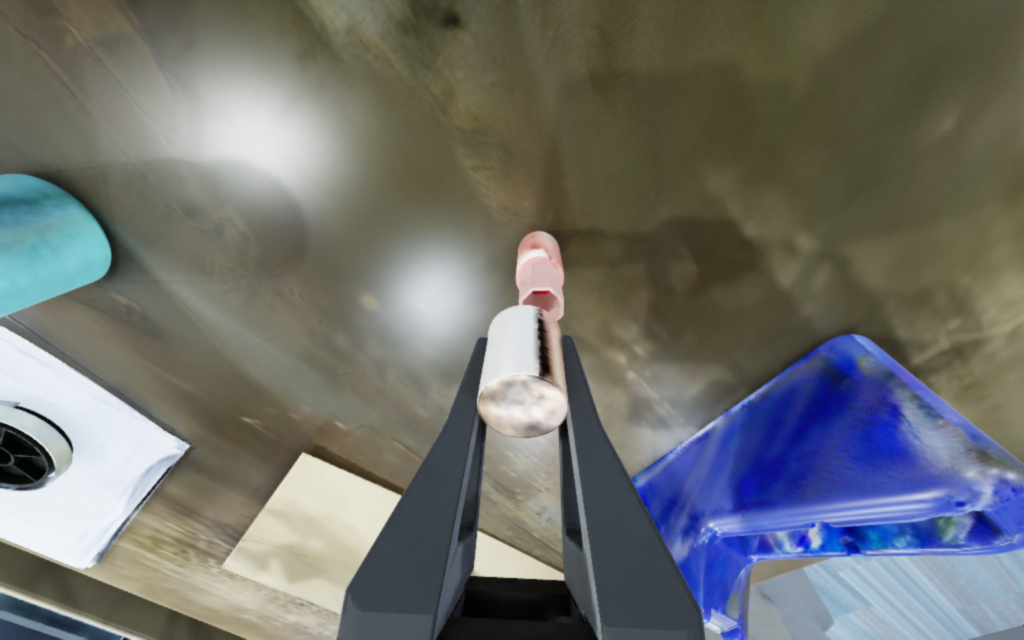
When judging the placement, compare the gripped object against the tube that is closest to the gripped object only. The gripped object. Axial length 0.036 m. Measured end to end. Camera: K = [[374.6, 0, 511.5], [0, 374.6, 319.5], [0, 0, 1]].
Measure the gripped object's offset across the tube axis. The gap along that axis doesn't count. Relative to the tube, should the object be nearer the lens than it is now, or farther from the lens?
Farther

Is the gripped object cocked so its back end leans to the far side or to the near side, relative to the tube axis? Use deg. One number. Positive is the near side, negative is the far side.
-4

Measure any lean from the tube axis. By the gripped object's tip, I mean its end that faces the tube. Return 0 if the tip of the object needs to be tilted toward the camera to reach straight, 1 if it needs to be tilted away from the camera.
1

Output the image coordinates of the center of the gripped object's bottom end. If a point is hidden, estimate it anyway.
x=524, y=334

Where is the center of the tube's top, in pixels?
x=541, y=308

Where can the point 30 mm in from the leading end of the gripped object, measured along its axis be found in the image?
x=523, y=394

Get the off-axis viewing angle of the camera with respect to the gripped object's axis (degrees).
36°

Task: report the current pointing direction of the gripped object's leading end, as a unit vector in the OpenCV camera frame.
[0.04, -0.55, 0.83]

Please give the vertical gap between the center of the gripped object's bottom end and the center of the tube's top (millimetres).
30.2 mm

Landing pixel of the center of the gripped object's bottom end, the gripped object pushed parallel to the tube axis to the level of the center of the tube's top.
x=525, y=298
